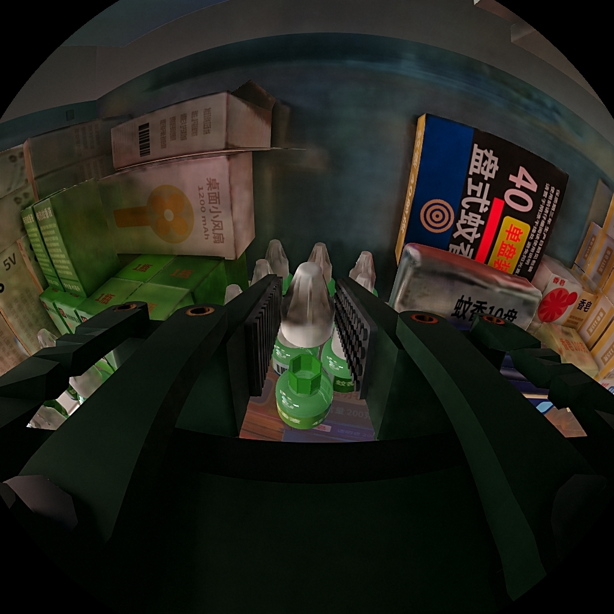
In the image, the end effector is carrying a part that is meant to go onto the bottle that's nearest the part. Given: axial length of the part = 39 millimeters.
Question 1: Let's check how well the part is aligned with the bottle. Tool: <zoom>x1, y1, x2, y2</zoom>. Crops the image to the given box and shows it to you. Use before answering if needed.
<zoom>200, 200, 430, 430</zoom>
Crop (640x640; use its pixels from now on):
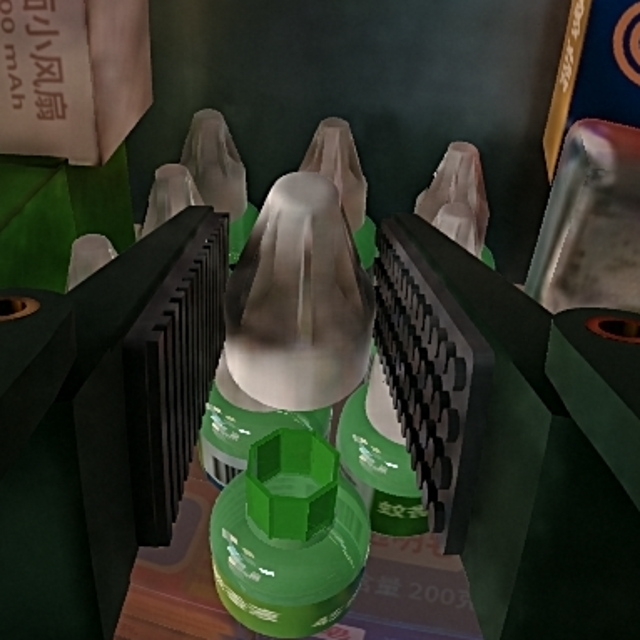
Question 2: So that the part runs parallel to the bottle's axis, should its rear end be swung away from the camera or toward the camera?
away
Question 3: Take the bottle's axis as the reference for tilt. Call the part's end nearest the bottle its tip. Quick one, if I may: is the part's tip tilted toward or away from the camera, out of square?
Away
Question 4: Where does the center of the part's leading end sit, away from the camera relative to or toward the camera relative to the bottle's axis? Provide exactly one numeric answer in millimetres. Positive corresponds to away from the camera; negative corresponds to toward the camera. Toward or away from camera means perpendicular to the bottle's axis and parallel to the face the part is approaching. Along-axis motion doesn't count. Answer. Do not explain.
2
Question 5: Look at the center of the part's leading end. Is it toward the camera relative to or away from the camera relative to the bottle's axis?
away
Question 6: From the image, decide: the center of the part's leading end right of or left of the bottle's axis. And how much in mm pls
0 mm
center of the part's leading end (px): (297, 350)
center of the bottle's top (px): (293, 464)
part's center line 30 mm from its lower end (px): (303, 233)
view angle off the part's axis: 37°
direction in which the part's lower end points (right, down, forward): [-0.03, 0.66, 0.75]
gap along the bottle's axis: 33 mm
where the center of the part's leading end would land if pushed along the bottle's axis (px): (292, 456)
